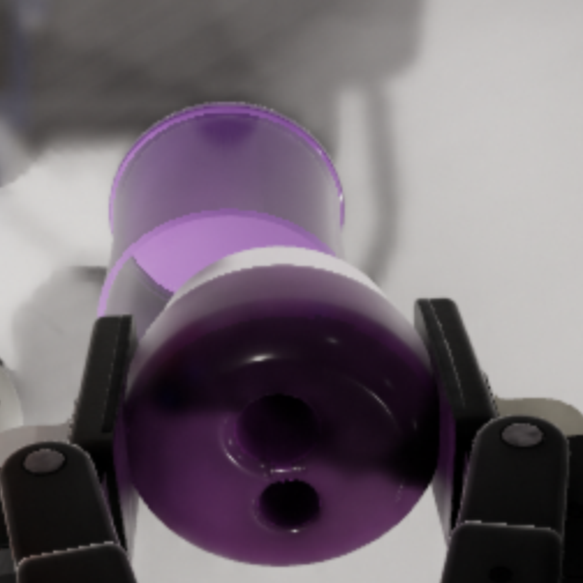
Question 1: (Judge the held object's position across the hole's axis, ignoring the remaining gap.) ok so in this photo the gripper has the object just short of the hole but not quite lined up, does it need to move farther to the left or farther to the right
farther to the left
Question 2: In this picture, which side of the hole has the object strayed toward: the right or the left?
It has strayed toward the right.
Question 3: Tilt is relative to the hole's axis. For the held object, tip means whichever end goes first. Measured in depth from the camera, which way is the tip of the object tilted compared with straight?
Away from the camera
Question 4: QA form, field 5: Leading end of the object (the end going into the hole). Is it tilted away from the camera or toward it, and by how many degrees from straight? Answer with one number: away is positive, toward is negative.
4°
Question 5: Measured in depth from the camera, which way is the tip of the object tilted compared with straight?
Away from the camera
